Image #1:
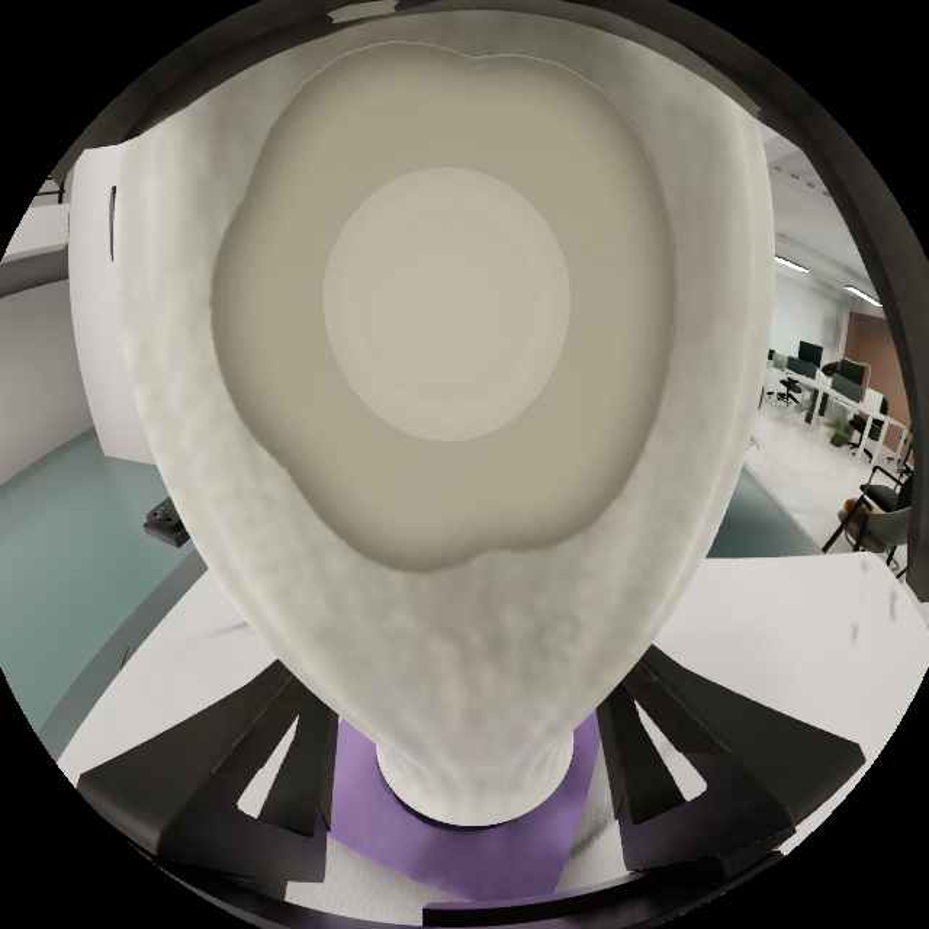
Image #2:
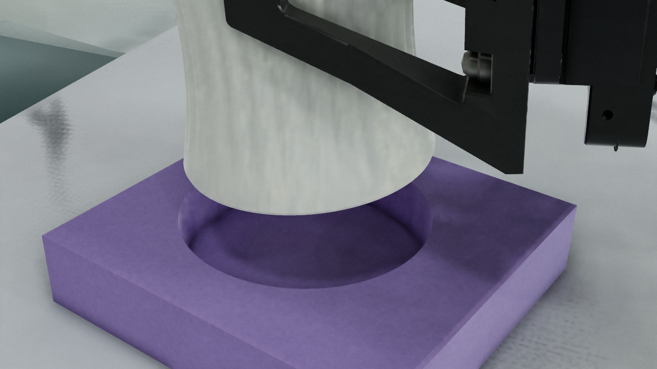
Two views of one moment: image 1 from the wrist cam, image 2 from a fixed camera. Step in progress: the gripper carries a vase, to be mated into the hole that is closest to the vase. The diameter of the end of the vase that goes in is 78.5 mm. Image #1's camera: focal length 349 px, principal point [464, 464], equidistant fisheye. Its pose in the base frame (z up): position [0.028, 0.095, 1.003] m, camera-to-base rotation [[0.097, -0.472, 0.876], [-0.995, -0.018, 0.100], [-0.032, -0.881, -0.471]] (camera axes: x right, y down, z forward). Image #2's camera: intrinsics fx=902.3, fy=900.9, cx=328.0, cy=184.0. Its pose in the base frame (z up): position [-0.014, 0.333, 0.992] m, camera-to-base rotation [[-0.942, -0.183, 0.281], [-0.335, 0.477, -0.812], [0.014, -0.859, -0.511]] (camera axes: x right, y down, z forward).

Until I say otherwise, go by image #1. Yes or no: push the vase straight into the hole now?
No. Swing the vase's back end 5.2° closer to the camera, pivoting on its leading end. Shift the vase 4 mm left. Then slide it straight in.
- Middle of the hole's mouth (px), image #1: [465, 749]
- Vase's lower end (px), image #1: [474, 737]
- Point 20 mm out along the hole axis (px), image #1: [463, 737]
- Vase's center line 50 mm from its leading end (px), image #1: [469, 676]
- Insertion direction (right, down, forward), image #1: [0.03, 0.88, 0.47]
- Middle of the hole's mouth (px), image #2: [305, 211]
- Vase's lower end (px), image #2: [309, 150]
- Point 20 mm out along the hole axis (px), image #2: [305, 157]
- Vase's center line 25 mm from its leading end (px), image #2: [302, 77]
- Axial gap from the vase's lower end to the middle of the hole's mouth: 20 mm
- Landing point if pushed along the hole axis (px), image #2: [309, 204]
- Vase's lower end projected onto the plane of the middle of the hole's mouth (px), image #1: [474, 749]
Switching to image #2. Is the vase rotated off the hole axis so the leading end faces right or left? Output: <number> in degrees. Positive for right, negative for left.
5.2
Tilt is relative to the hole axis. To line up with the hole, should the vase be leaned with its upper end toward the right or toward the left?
Its upper end should be leaned toward the right.
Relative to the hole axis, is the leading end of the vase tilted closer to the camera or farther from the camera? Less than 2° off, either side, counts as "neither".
neither
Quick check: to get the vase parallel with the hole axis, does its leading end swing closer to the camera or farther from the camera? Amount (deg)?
Farther, 0.5°
